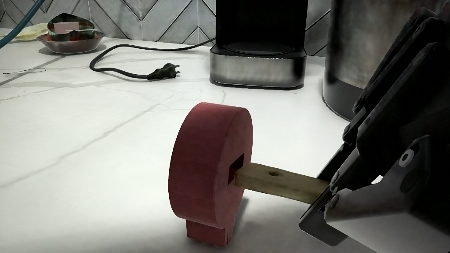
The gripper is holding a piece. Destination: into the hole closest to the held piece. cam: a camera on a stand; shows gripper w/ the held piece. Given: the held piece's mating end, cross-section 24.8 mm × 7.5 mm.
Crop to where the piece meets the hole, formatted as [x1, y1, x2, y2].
[180, 100, 320, 240]
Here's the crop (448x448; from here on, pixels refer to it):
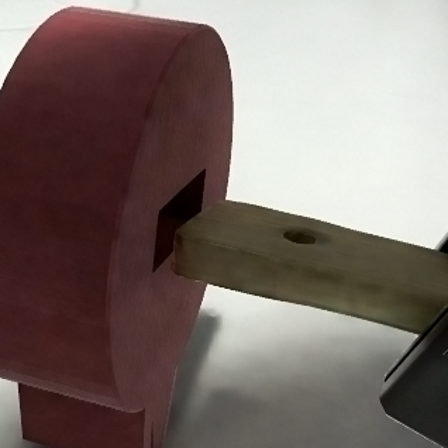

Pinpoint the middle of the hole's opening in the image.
(180, 216)

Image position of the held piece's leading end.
(193, 233)

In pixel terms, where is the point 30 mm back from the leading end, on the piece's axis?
(358, 270)

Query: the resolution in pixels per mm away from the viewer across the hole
1.4

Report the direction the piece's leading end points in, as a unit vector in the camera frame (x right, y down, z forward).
[-0.91, -0.16, 0.39]

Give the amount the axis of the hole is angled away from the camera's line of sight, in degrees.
75°

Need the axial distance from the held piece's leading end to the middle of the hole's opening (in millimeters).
2 mm

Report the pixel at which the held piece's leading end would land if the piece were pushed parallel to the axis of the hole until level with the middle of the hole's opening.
(181, 230)

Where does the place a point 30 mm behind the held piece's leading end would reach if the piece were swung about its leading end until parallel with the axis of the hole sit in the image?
(360, 267)

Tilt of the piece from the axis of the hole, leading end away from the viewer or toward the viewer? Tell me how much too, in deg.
away, 5°

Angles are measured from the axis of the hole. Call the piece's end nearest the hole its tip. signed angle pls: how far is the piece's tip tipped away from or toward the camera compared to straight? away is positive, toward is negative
+5°

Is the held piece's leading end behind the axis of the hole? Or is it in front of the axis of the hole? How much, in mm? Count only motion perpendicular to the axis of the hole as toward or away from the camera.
behind, 2 mm

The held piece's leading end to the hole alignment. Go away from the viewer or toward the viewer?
toward

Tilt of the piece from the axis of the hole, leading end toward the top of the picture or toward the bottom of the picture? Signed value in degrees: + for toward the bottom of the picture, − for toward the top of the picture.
-1
